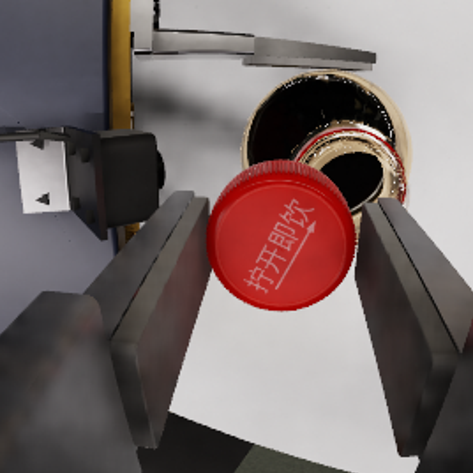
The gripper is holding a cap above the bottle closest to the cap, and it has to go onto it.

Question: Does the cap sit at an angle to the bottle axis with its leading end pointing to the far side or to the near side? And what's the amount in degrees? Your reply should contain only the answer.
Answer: 0°
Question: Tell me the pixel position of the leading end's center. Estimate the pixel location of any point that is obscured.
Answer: x=281, y=227
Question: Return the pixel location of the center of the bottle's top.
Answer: x=356, y=199
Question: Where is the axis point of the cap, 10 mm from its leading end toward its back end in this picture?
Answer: x=280, y=243
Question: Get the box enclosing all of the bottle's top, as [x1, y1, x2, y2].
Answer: [302, 145, 409, 251]
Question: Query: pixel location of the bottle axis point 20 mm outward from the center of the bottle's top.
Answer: x=375, y=228
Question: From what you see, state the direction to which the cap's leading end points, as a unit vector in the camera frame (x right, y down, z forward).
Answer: [0.04, -0.33, 0.94]
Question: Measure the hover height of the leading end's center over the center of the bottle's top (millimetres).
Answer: 4.8 mm
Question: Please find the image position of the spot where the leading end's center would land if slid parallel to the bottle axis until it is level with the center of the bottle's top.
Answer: x=280, y=220
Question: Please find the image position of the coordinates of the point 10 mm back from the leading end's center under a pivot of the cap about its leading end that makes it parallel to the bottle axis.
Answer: x=281, y=243
